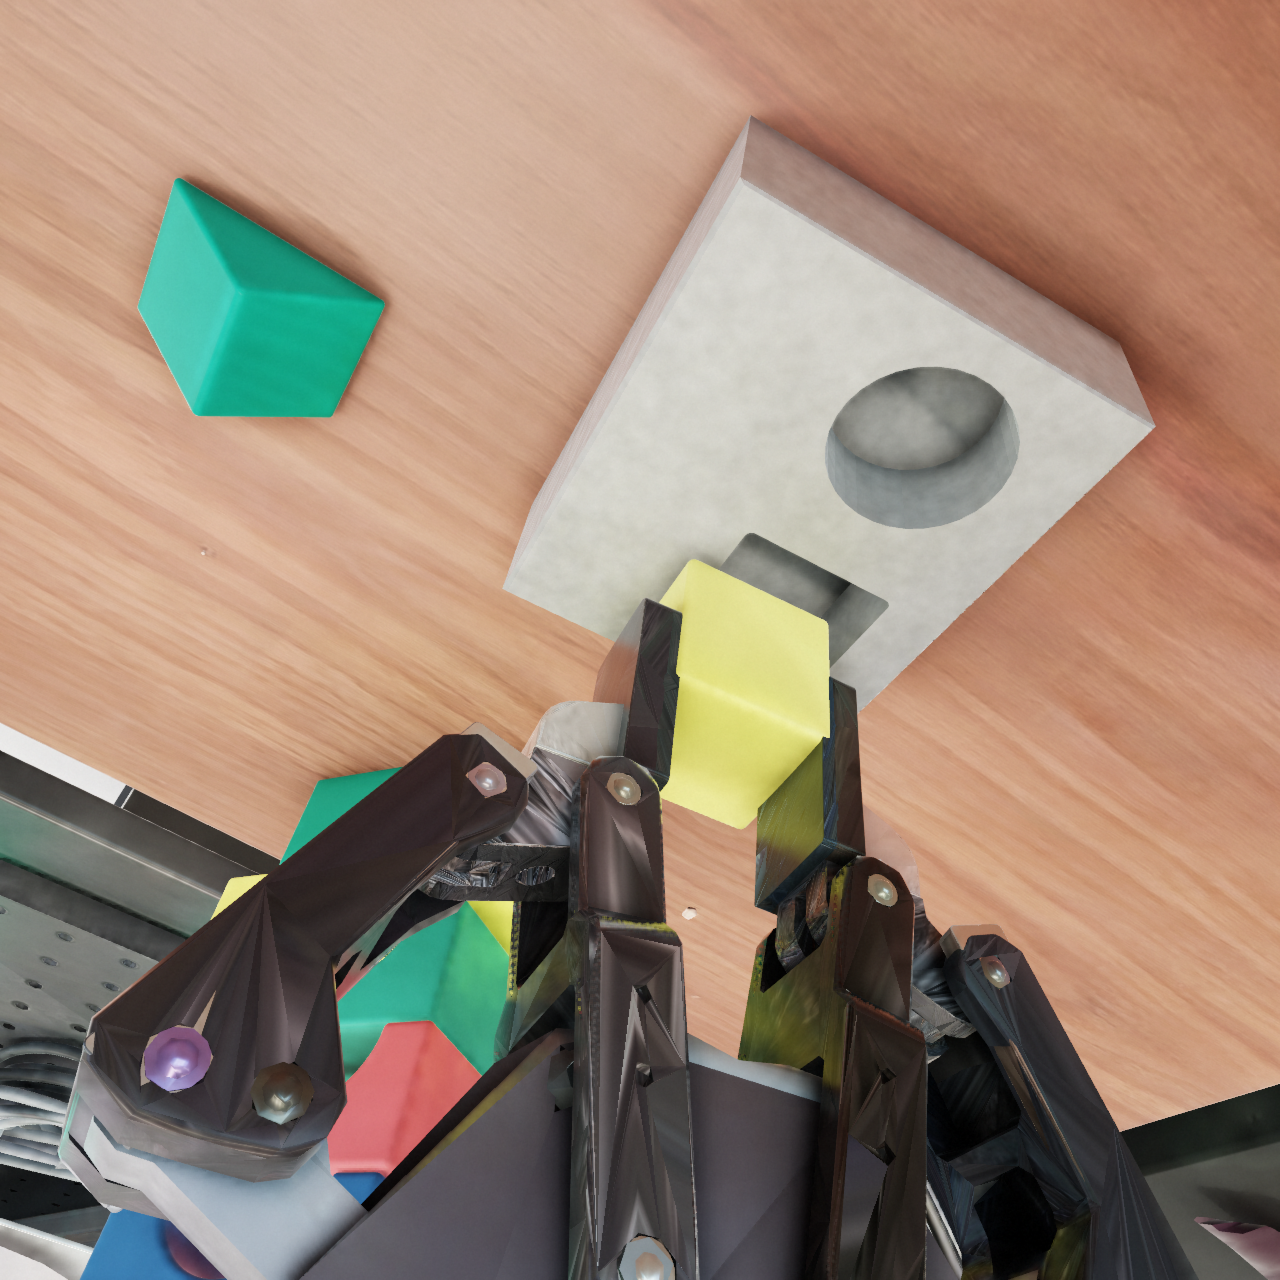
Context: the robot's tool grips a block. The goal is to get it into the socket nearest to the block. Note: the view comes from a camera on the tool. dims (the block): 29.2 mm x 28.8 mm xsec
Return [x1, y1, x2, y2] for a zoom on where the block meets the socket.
[400, 410, 970, 980]
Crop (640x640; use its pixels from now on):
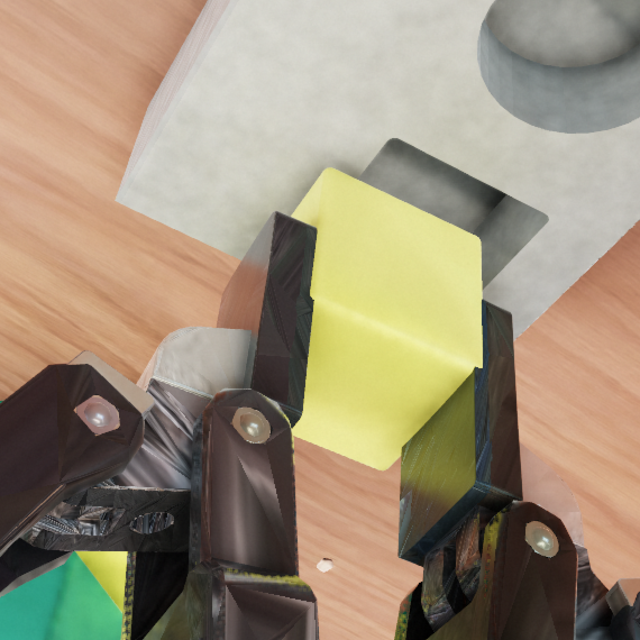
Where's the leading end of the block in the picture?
[361, 256]
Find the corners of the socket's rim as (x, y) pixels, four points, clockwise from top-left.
[391, 134], [552, 217], [447, 327], [297, 256]
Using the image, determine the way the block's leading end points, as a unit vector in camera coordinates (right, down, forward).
[0.12, -0.68, 0.73]
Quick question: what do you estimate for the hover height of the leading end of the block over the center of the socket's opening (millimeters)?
1.9
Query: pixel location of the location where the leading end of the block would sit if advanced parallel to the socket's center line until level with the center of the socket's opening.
[361, 248]
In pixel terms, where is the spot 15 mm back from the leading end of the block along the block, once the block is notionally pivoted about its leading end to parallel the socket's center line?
[354, 320]
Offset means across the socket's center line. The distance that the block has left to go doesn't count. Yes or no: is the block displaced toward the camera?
No
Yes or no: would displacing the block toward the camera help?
Yes
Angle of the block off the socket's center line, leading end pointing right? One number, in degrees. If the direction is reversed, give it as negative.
-1
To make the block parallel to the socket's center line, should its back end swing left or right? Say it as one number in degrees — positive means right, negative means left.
-1
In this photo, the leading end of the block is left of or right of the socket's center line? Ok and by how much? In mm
9.5 mm left
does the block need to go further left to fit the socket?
no
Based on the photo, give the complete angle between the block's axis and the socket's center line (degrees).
1
